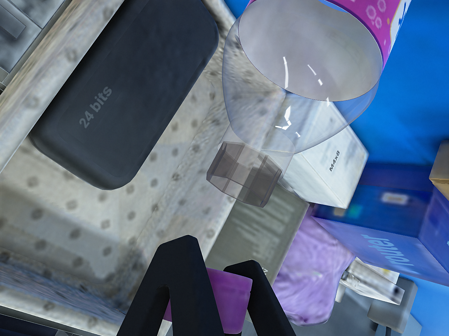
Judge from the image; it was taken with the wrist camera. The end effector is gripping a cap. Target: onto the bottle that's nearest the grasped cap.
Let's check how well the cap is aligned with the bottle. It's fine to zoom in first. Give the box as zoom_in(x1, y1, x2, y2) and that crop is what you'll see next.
zoom_in(130, 100, 310, 280)
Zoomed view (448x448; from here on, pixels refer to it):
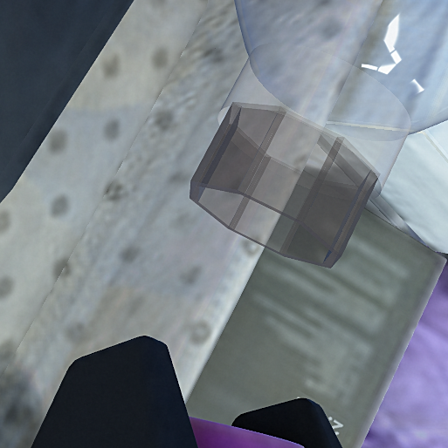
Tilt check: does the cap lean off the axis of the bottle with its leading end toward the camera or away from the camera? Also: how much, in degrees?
away, 1.3°
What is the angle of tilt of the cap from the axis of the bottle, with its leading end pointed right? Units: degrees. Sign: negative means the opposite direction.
-14.6
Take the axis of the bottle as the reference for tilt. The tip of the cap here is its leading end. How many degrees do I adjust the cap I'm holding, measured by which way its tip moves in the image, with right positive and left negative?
14.6°
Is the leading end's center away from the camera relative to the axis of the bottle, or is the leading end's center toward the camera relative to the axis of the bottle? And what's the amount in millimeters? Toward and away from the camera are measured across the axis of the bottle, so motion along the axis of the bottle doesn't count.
toward, 0.5 mm
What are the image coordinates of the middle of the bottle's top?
[262, 225]
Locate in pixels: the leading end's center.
[193, 423]
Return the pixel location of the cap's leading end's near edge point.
[197, 417]
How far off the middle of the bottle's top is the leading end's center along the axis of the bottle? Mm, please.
28.5 mm
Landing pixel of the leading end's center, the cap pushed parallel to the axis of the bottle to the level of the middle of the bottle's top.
[285, 236]
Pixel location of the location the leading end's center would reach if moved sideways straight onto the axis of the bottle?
[169, 410]
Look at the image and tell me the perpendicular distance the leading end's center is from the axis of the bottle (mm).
3.6 mm
